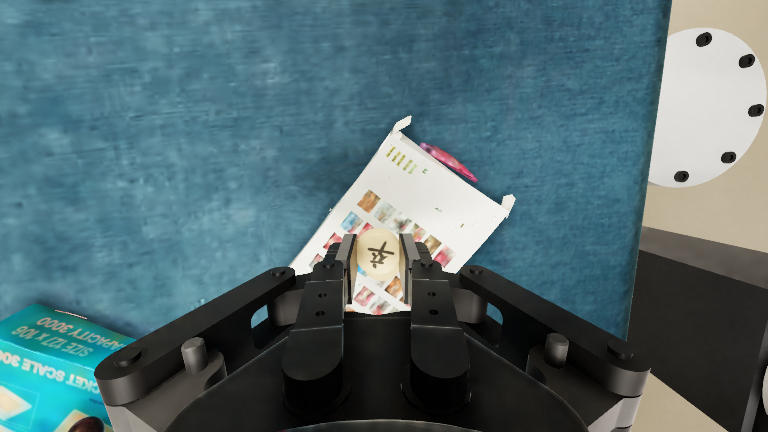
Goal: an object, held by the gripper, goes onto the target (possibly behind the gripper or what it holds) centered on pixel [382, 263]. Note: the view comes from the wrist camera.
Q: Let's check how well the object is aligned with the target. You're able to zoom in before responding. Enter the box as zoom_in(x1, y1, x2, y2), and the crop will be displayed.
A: zoom_in(300, 190, 440, 330)
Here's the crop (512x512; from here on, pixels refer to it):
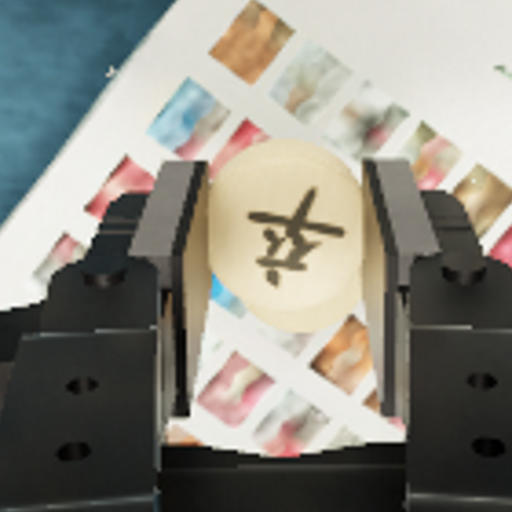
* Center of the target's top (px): (301, 269)
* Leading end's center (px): (285, 213)
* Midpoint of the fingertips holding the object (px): (285, 236)
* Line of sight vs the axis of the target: 18.9 degrees
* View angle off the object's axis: 20.7 degrees
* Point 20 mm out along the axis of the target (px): (302, 310)
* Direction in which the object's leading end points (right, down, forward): [-0.02, -0.25, 0.97]
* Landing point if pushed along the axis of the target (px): (286, 179)
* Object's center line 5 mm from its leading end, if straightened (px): (285, 221)
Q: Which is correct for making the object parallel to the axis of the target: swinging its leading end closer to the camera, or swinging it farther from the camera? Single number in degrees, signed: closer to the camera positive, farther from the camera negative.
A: -4.9
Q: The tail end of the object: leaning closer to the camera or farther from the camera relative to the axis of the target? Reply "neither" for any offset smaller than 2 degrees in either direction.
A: Farther
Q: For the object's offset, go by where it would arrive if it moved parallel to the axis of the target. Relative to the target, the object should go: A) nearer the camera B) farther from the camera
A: B
